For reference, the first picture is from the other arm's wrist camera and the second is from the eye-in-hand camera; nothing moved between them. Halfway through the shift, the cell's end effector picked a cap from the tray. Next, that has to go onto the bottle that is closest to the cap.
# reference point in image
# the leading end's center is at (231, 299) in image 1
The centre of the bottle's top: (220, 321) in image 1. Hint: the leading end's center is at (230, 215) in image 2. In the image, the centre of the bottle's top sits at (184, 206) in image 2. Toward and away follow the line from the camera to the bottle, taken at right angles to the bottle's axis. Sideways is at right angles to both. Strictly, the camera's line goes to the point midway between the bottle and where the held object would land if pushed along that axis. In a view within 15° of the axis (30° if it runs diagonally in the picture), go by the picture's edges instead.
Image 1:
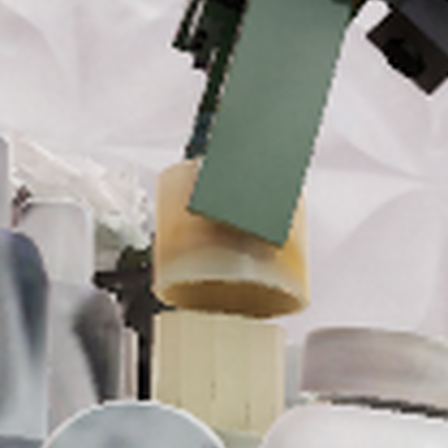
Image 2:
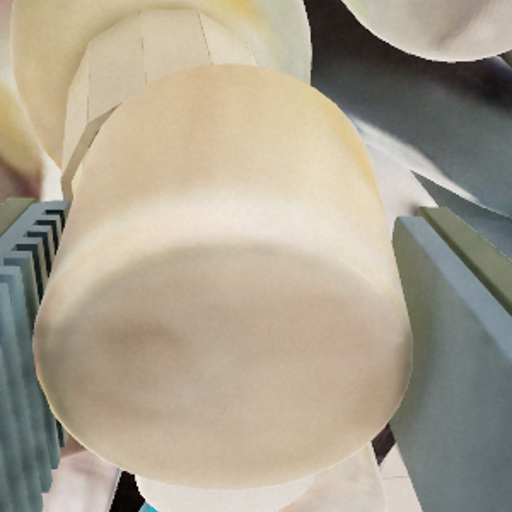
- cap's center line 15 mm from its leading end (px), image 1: (231, 244)
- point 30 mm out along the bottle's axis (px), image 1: (221, 209)
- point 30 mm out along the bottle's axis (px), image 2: (205, 352)
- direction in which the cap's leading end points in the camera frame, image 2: [-0.01, -0.72, 0.69]
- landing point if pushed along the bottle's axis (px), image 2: (225, 194)
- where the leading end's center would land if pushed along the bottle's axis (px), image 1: (231, 320)
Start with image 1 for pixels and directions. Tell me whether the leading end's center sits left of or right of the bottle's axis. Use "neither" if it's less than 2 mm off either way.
right
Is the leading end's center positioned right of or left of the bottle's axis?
right
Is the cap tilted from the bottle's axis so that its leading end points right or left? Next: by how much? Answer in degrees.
right, 1°
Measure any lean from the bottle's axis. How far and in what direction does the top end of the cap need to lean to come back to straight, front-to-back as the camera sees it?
7° toward the camera
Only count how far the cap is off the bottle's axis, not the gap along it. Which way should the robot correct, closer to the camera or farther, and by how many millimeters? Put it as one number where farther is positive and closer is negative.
+5.3 mm
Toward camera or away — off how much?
5.3 mm toward the camera.
